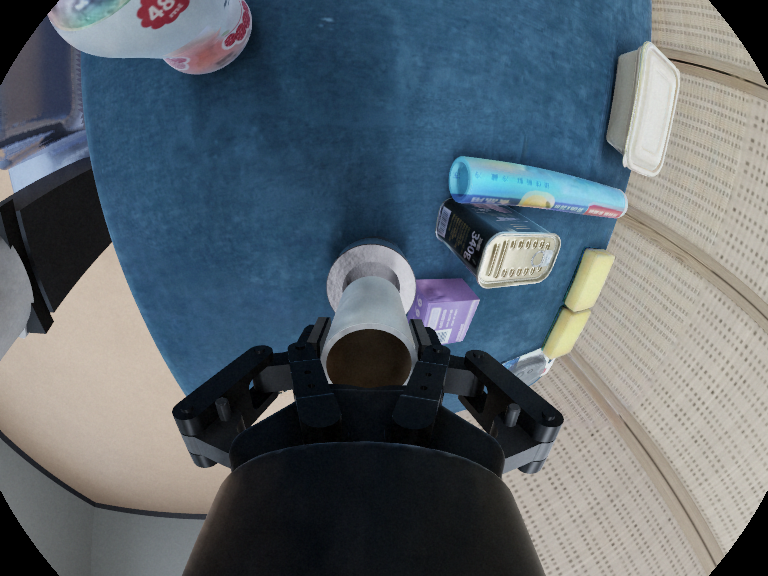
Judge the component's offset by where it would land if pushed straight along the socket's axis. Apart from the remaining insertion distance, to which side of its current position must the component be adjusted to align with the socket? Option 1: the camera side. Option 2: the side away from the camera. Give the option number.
1
